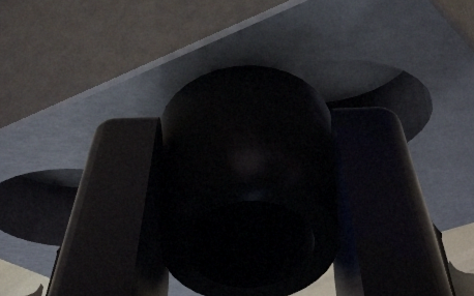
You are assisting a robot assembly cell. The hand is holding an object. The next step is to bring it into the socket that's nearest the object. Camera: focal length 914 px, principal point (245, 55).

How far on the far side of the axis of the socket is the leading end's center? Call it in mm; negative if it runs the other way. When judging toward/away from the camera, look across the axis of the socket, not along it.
-4.2

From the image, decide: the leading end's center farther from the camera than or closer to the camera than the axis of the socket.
Closer

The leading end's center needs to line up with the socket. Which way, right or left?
Right

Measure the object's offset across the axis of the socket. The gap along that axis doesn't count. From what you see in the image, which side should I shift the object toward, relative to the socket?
The right

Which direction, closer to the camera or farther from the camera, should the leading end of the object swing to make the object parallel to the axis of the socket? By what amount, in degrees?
Closer, 19 degrees

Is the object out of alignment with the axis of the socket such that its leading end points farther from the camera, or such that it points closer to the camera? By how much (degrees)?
Farther, 19 degrees

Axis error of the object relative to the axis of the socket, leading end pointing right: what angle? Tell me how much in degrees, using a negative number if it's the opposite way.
0
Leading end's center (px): (245, 134)
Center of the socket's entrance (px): (325, 119)
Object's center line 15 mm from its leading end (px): (249, 230)
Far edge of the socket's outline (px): (325, 168)
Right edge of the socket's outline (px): (433, 111)
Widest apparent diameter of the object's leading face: 174 px
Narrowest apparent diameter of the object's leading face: 129 px
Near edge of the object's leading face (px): (237, 64)
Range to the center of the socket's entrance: 11.3 cm
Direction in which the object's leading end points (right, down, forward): [-0.02, -0.60, 0.80]
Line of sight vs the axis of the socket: 60 degrees
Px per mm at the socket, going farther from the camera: 4.1
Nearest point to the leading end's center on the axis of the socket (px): (328, 145)
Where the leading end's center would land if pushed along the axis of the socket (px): (244, 107)
